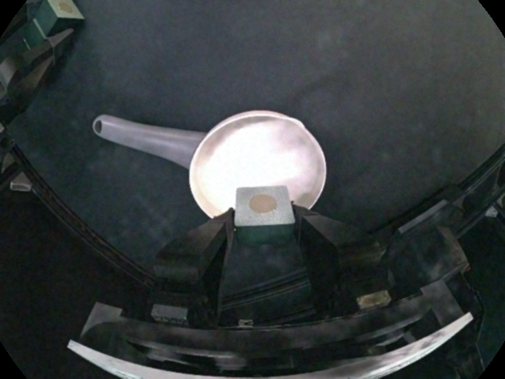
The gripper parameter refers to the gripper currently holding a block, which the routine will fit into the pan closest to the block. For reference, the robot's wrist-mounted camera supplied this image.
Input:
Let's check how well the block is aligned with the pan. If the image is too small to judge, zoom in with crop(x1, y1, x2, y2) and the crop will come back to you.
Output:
crop(120, 30, 370, 280)
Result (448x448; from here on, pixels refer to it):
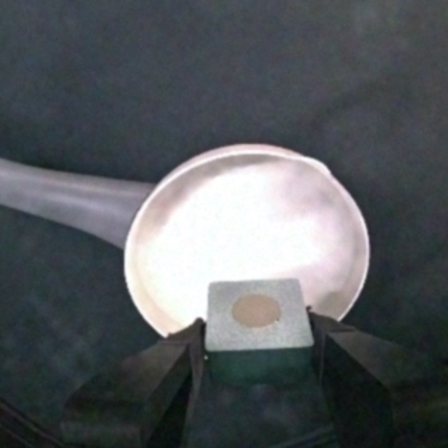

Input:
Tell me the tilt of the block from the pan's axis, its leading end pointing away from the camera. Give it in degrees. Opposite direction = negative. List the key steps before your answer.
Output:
If it were straight, the block would be seen about 38° from end-on
It's seen about 42° from end-on
Its tail end leans 42 - 38 = 4° further from the camera, so its leading end points nearer to the camera
=> -4

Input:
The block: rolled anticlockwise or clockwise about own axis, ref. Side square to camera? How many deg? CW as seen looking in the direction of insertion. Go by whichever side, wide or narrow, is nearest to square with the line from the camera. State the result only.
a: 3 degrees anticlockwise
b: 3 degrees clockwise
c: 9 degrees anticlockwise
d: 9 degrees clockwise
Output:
b

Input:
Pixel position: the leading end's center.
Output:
(254, 299)

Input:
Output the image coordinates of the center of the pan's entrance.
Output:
(251, 275)

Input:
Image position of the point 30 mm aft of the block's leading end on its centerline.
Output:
(258, 353)

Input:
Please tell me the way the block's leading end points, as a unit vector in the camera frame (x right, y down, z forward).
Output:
[-0.02, -0.64, 0.77]

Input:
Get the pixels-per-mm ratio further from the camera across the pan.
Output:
1.8

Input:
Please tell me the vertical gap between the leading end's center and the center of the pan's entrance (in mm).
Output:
18.4 mm

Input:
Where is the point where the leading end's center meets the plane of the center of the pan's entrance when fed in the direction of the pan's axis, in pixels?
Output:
(251, 274)
